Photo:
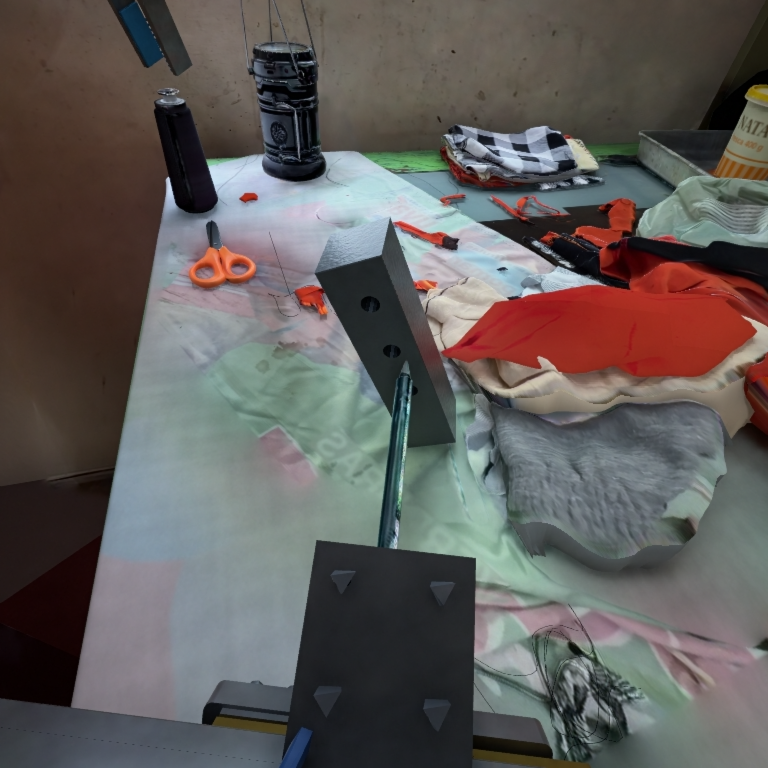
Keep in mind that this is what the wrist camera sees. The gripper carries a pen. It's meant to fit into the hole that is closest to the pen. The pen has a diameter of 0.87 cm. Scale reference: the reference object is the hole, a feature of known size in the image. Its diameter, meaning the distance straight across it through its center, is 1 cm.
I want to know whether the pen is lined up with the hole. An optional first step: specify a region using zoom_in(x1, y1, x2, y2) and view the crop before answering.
zoom_in(350, 340, 450, 440)
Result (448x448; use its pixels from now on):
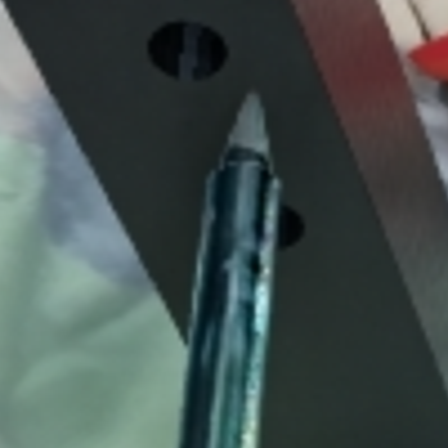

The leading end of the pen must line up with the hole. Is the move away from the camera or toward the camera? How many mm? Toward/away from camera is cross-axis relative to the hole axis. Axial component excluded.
1 mm away

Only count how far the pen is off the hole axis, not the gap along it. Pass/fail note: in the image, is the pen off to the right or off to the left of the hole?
Off to the right

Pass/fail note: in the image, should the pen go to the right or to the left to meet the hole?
To the left

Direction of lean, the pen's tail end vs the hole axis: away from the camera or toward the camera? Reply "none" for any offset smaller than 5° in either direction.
Away

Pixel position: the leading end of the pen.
[253, 87]

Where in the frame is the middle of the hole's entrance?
[187, 51]

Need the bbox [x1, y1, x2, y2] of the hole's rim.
[147, 20, 227, 80]

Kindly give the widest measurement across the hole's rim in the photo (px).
80

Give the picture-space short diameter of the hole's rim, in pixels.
59

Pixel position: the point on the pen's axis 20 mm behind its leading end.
[240, 220]

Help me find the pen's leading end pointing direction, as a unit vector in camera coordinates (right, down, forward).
[0.11, -0.81, 0.57]

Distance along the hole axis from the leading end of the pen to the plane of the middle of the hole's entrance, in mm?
6 mm
